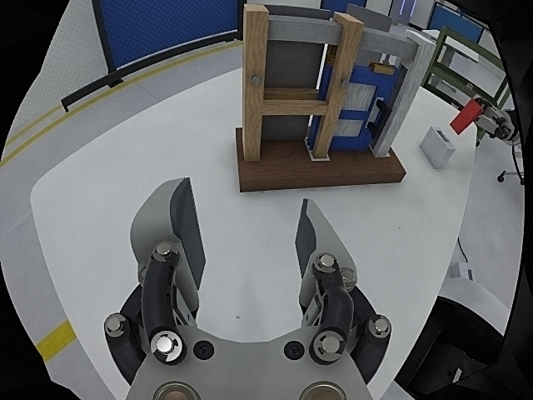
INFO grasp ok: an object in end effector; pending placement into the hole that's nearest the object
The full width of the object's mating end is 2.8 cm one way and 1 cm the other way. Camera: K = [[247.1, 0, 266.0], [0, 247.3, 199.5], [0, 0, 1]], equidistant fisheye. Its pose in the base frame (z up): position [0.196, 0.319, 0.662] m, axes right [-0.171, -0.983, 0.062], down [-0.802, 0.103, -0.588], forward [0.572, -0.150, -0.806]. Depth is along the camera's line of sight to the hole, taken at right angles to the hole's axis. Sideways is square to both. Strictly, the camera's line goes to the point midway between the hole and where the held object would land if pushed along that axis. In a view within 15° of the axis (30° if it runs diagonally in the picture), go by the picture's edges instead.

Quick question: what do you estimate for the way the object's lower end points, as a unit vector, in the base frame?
[0.02, 0.36, -0.93]
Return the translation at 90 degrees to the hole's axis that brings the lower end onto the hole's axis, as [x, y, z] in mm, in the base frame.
[15.0, -1.8, 0.0]
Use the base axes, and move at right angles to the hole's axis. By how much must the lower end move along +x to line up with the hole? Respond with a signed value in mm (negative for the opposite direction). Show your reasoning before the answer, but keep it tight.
Move right ≈ -11.8 mm, along [-0.85, -0.53, 0.00]
Move farther from the camera ≈ 9.4 mm, along [0.53, -0.85, 0.00]
x: -11.8 × -0.85 + 9.4 × 0.53 = 15.0 mm
Answer: 15.0
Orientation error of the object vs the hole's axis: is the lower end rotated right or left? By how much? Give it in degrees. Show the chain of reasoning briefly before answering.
Lower end at (453, 129)
50 mm back along its center line: (471, 111)
If it were straight, that would be at (466, 108)
The difference has a component of 6.0 px right
At about 0.57 px/mm, that's 6.0 / 0.57 = 10.5 mm
Its upper end leans asin(10.5 / 50) = 12° that way, so its lower end points left
Answer: left, 12°
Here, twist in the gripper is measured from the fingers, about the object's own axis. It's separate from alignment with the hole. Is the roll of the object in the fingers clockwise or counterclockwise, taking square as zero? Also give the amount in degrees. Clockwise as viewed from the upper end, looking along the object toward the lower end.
Can't tell exactly from this view: probably between 23° clockwise and 8° counterclockwise. A closer look or another angle would help.
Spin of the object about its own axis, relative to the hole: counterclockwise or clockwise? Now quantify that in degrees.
Can't tell exactly from this view: somewhere between 23° clockwise and 8° counterclockwise. I'd look again from closer, or from another side.
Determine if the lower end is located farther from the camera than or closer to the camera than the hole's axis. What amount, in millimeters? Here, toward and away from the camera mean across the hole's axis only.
Can't tell exactly from this view: somewhere between 13.0 mm closer and 7.0 mm farther. A closer look or another angle would help.
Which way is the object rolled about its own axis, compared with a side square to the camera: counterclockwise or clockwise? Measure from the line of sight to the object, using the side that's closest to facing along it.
clockwise
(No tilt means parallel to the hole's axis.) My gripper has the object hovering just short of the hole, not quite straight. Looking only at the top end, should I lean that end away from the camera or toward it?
Toward the camera.
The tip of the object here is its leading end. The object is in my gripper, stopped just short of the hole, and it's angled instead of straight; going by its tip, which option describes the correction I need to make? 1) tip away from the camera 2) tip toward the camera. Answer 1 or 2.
1
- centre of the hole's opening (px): (442, 136)
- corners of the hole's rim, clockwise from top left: (435, 130), (440, 130), (449, 142), (444, 141)
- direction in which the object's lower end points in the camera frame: [-0.41, 0.57, 0.71]
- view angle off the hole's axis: 66°
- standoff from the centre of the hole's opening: 28.9 mm
